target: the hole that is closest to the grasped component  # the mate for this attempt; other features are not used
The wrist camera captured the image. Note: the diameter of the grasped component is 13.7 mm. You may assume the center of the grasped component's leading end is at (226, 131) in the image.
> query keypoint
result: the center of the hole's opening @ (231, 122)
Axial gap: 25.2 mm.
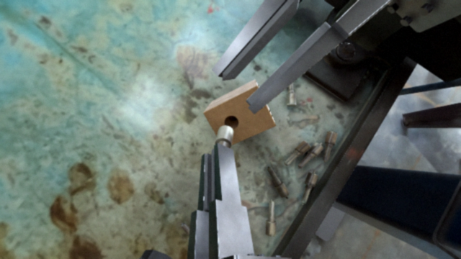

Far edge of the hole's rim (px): (229, 129)
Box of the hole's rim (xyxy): [224, 115, 238, 129]
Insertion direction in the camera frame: [0.08, -0.36, 0.93]
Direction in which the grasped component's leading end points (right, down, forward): [0.12, -0.63, 0.76]
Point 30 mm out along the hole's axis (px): (228, 133)
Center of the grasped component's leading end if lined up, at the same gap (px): (229, 131)
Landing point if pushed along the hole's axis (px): (228, 122)
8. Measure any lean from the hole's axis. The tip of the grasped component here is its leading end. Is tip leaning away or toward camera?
toward
